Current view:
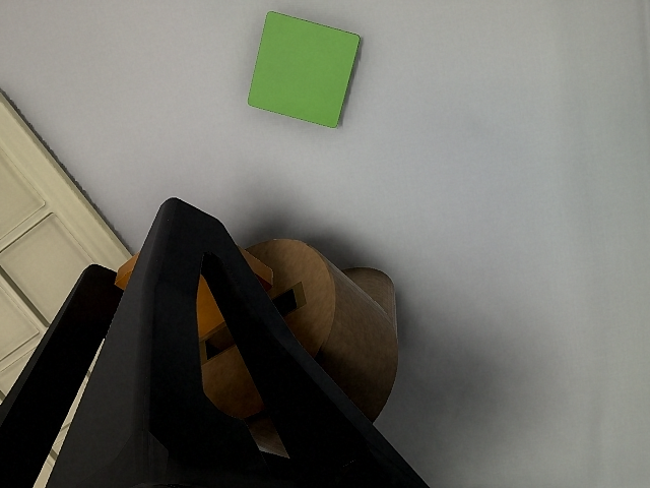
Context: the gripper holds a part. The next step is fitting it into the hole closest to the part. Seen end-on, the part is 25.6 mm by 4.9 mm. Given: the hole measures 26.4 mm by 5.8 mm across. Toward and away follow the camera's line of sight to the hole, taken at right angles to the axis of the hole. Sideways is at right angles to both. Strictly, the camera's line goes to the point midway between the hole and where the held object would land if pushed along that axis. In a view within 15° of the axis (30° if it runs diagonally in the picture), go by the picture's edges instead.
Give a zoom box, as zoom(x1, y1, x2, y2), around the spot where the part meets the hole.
zoom(160, 210, 360, 410)
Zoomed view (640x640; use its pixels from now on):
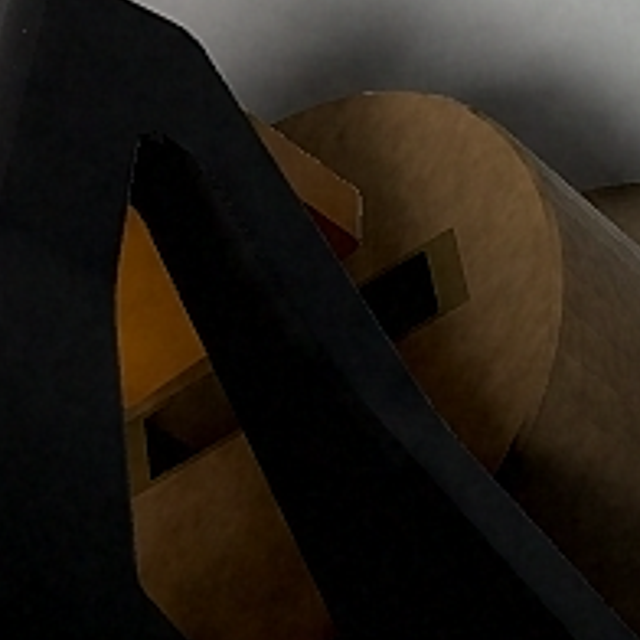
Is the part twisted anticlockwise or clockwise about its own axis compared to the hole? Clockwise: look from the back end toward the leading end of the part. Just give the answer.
clockwise
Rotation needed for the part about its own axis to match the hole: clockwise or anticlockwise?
anticlockwise
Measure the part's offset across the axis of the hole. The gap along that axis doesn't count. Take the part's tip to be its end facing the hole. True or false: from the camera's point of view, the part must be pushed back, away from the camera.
False
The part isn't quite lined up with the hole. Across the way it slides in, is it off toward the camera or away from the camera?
away
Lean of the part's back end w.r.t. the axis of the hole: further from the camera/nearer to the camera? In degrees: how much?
further, 12°
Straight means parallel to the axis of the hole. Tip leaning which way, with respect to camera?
Toward the camera.
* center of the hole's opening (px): [286, 366]
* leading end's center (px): [243, 307]
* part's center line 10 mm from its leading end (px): [140, 238]
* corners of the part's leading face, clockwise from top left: [130, 364], [367, 196], [366, 245], [124, 413]
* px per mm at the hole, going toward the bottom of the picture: 13.9
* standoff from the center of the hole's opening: 3 mm
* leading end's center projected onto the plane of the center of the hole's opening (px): [268, 324]
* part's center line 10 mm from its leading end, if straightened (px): [154, 246]
